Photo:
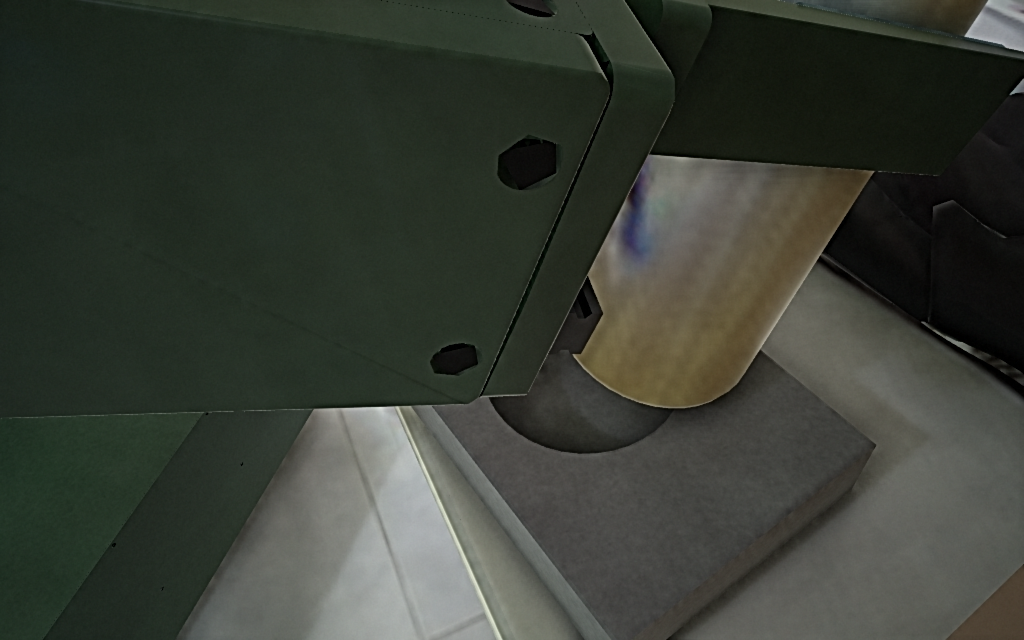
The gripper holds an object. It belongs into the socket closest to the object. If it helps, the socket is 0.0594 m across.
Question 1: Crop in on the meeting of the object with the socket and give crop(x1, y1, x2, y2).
crop(460, 80, 970, 590)
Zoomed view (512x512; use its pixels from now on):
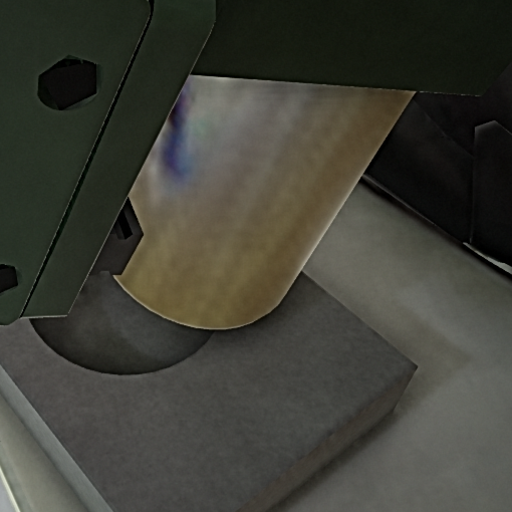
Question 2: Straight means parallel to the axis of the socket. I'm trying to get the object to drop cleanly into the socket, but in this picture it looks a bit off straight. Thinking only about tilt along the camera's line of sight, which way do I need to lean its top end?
Toward the camera
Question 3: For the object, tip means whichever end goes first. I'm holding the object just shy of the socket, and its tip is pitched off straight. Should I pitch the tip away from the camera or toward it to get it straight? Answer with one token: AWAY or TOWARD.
AWAY
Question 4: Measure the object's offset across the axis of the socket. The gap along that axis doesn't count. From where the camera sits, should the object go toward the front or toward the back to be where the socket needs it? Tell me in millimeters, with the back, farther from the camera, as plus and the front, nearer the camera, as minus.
-8.0 mm
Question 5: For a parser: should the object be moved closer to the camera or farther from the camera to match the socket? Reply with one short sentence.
It should be moved closer to the camera.
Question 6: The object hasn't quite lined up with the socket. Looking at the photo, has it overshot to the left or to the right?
It has overshot to the right.
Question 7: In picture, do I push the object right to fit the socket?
No
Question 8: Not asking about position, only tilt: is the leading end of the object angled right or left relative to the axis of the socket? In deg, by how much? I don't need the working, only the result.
14 deg left
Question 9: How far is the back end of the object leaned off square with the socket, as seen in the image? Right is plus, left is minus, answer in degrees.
14°
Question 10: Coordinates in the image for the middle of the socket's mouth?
[123, 287]
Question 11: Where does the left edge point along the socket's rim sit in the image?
[23, 281]
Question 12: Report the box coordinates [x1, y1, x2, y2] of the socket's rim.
[23, 213, 225, 375]
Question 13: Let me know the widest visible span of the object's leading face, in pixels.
193
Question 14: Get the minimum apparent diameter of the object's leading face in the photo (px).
135
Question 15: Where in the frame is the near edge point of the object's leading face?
[190, 329]
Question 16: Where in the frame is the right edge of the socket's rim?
[225, 293]
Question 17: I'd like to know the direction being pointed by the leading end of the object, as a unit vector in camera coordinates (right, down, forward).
[-0.18, 0.64, 0.74]
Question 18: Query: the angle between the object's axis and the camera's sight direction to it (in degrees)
45
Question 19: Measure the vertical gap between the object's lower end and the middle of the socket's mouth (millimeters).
8.2
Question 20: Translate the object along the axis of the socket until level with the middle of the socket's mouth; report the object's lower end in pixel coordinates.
[189, 269]
